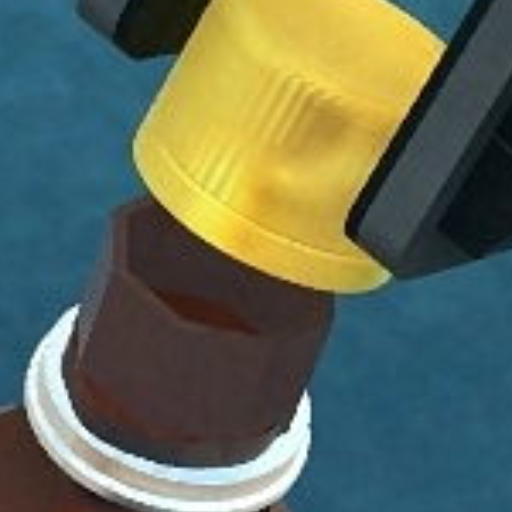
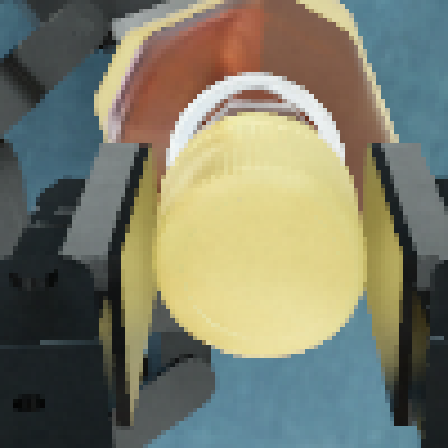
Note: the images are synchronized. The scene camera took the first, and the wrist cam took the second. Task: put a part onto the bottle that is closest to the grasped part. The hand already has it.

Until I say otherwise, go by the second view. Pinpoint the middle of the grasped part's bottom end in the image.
[261, 206]
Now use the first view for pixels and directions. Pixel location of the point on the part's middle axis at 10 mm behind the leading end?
[305, 118]
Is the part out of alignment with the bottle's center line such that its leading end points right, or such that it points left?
Left
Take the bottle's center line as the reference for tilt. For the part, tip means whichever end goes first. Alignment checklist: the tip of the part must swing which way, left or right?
right
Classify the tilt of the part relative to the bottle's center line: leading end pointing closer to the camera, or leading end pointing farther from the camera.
Closer
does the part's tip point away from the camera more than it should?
no
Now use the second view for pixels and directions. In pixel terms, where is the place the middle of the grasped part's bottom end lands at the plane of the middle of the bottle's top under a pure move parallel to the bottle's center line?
[261, 199]
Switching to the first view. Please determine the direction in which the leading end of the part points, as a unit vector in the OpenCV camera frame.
[-0.42, 0.77, 0.48]
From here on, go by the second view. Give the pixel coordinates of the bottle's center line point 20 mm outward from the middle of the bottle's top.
[260, 204]
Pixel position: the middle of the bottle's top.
[258, 183]
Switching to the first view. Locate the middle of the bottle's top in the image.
[225, 262]
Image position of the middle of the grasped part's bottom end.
[259, 201]
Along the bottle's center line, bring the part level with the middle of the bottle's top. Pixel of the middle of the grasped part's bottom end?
[239, 251]
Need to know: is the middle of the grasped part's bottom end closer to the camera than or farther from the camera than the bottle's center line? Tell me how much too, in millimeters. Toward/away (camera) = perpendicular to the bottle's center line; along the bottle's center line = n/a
2.3 mm farther
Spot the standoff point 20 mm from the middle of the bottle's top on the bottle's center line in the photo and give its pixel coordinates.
[285, 109]
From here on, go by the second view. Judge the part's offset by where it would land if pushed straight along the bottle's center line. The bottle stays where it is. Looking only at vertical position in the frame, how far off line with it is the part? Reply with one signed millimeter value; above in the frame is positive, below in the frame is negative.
-2.5 mm
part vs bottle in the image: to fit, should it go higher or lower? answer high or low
high
